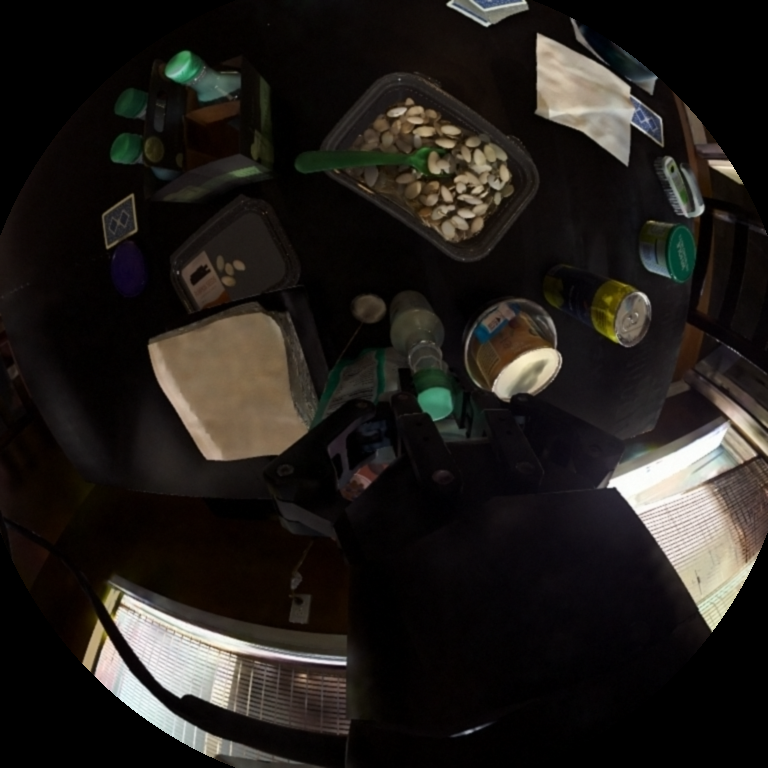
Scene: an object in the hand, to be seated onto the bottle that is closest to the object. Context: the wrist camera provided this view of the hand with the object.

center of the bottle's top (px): (428, 368)
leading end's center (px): (428, 384)
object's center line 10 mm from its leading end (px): (431, 394)
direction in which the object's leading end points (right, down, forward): [-0.03, -0.56, 0.83]
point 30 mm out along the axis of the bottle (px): (434, 391)
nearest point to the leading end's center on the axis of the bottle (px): (433, 387)
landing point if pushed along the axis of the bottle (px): (423, 366)
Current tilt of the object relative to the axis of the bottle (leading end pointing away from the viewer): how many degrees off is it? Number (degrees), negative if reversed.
-5
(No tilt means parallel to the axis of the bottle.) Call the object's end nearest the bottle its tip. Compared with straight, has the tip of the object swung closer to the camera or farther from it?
closer
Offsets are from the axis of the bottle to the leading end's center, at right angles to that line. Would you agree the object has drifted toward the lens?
Yes
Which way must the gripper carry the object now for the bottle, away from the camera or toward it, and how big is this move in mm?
Away from the camera, 2.9 mm.
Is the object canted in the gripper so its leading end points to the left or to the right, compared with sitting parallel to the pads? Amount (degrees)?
0°
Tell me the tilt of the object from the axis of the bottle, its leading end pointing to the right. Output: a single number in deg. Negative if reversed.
0
